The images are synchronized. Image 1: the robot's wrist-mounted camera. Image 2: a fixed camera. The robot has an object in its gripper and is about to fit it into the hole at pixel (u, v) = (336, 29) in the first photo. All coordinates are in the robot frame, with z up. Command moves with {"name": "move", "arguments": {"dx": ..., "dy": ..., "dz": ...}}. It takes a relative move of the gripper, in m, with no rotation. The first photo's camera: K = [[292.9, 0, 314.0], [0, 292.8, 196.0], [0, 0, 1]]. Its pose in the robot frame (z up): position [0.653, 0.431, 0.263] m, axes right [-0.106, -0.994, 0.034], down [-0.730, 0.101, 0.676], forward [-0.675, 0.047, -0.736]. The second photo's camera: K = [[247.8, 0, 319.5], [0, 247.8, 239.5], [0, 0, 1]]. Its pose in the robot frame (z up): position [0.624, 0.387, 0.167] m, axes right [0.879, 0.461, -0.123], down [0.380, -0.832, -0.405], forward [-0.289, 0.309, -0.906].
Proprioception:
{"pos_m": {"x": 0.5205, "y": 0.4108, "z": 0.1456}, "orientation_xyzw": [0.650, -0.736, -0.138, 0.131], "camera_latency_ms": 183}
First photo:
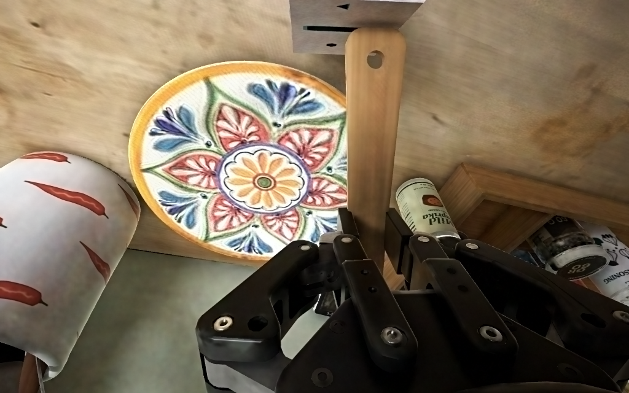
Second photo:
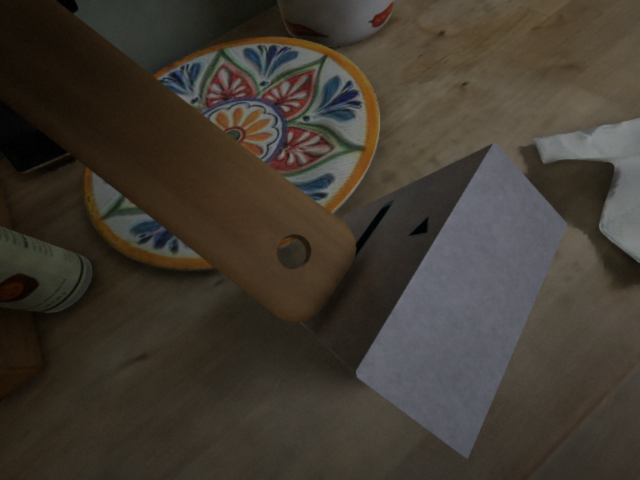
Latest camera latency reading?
183 ms
